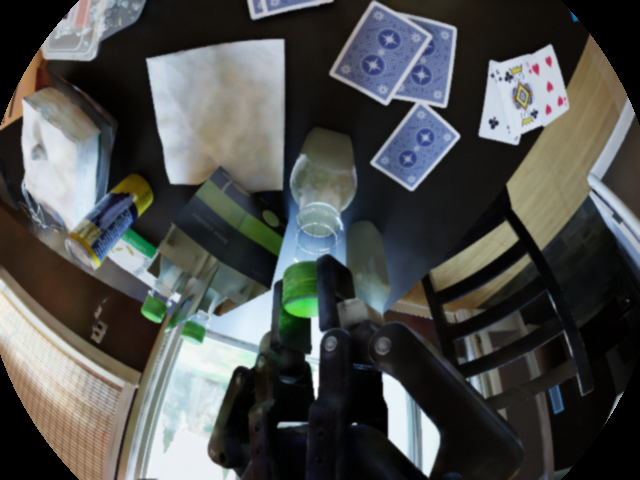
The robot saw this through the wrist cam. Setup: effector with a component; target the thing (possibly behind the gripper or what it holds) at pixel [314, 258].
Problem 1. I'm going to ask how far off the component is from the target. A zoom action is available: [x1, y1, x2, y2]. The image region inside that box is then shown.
[240, 200, 350, 310]
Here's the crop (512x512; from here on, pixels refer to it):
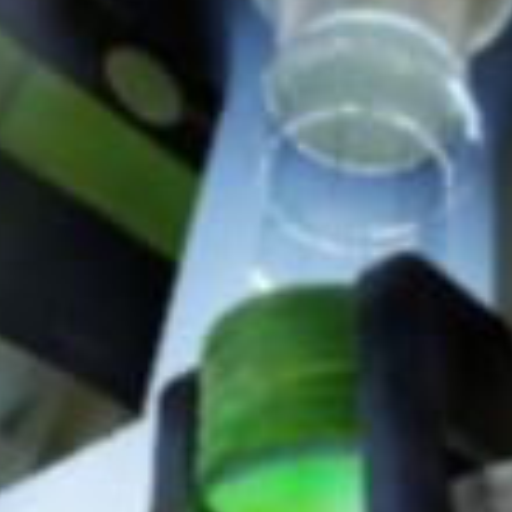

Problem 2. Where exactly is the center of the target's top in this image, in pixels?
(345, 271)

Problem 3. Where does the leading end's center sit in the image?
(319, 354)

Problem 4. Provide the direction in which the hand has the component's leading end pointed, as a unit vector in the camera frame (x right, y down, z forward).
[-0.06, -0.72, 0.69]

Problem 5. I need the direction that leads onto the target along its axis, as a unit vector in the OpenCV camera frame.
[0.07, -0.67, 0.74]

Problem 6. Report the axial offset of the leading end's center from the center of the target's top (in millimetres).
3.5

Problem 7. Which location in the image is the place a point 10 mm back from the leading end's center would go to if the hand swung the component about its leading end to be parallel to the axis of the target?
(309, 429)

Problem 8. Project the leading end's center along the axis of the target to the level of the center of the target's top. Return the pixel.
(322, 329)

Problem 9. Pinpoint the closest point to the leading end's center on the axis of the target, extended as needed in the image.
(342, 296)

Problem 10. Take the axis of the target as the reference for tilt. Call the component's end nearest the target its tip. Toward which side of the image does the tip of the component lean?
Left

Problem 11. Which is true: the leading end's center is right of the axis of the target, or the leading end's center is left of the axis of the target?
left

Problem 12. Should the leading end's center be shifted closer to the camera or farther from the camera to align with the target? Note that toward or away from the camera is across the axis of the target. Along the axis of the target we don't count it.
closer

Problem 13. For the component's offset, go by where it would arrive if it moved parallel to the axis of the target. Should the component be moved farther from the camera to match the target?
No

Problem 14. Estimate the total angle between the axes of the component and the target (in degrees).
9
